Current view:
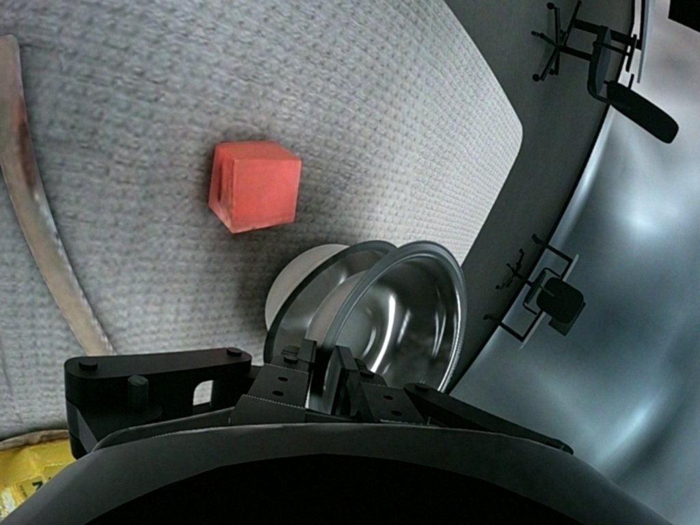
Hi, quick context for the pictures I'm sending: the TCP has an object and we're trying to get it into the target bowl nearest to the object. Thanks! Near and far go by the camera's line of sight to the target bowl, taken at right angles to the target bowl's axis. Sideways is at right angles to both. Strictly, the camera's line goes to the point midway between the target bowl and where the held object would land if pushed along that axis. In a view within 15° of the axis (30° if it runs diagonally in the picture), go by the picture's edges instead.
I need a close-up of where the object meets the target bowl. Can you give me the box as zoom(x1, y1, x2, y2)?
zoom(170, 130, 480, 440)
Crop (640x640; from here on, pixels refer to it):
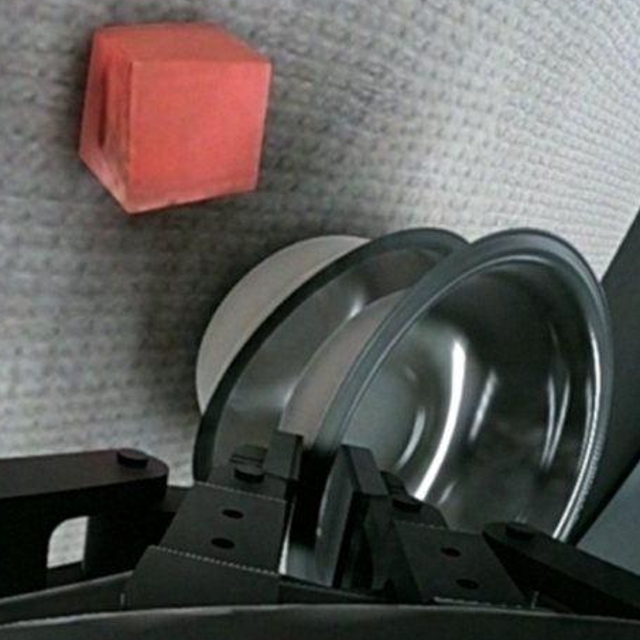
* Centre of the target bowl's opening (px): (355, 393)
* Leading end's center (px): (374, 426)
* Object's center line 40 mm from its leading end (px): (477, 473)
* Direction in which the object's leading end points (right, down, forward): [-0.68, -0.18, 0.71]
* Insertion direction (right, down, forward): [-0.65, -0.51, 0.56]
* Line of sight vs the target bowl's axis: 61°
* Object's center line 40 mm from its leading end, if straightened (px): (468, 512)
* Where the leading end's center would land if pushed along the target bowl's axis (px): (321, 375)
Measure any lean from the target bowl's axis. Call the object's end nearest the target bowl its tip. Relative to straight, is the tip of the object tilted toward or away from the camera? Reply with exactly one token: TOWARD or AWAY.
AWAY
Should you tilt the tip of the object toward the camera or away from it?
toward
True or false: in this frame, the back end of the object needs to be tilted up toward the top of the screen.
False
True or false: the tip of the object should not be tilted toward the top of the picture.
False
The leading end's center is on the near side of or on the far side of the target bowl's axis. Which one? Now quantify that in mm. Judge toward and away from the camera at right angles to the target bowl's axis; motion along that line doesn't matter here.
Near side, 25 mm
